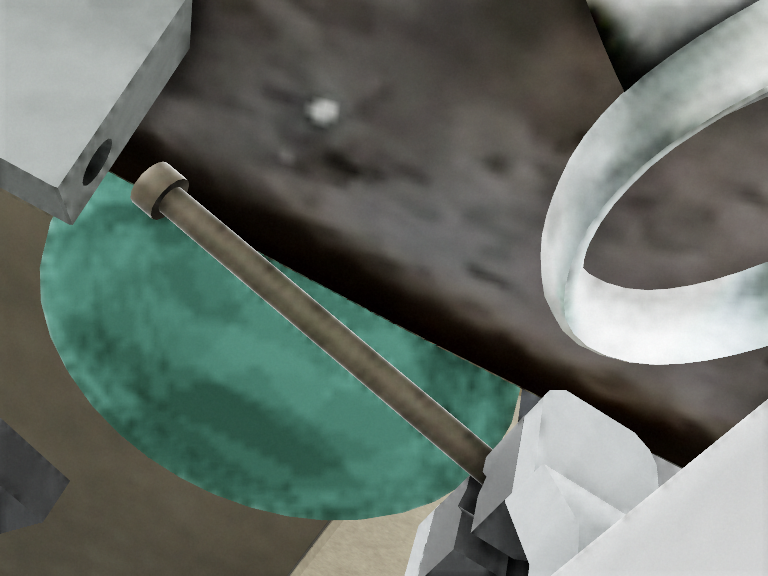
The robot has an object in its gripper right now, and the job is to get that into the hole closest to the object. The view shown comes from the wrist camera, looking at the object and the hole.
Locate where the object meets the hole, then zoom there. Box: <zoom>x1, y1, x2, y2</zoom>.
<zoom>10, 0, 390, 380</zoom>
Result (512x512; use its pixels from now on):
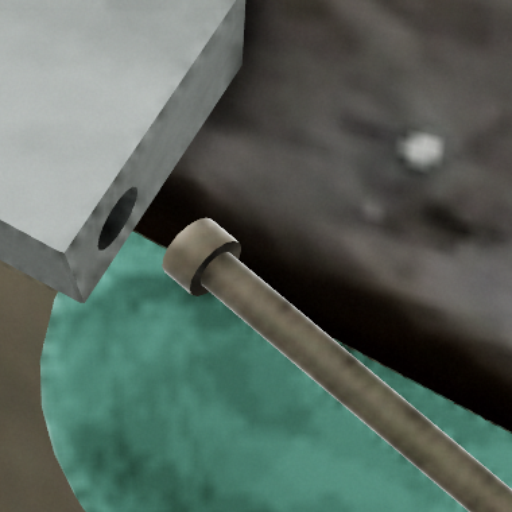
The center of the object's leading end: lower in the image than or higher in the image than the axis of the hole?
Higher
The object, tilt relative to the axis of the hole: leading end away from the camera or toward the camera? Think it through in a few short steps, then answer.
If it were straight, the object would be seen about 80° from end-on
It's seen about 66° from end-on
Its tail end leans 80 - 66 = 14° toward the camera, so its leading end points away from the camera
=> Away
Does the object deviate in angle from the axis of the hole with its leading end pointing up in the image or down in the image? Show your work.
Leading end at [188, 245]
30 mm back along its center line: [388, 414]
If it were straight, that would be at [421, 374]
The difference has a component of 49.7 px down in the image
At about 8.86 px/mm, that's 49.7 / 8.86 = 5.6 mm
Its tail end leans asin(5.6 / 30) = 11° that way, so its leading end points up in the image
=> Up
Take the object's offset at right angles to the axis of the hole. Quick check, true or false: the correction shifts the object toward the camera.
False
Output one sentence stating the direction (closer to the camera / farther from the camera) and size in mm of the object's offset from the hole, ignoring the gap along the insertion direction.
The object is 9.0 mm closer to the camera.
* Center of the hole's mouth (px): [117, 218]
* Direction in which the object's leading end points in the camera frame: [-0.77, -0.63, 0.12]
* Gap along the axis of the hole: 10.3 mm
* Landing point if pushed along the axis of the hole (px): [105, 199]
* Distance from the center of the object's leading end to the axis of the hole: 9.1 mm
